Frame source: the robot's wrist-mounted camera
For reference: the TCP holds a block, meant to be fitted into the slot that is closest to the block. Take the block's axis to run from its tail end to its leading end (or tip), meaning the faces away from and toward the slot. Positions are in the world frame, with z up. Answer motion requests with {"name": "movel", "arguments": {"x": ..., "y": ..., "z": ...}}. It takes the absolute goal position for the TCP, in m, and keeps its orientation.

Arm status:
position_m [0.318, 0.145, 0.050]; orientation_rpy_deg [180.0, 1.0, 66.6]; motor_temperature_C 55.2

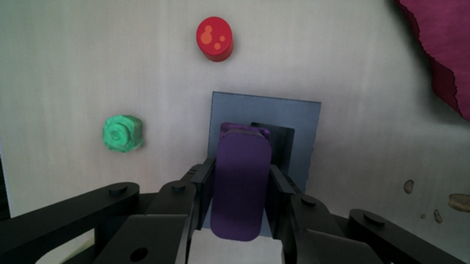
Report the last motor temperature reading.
55.2 C

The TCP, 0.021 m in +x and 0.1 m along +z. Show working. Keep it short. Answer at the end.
Now at [0.318, 0.145, 0.050]
Move by [0.021, 0.000, 0.100]
x: 0.318 + 0.021 = 0.339
y: 0.145 + 0.000 = 0.145
z: 0.050 + 0.100 = 0.150
Final answer: {"name": "movel", "arguments": {"x": 0.339, "y": 0.145, "z": 0.150}}
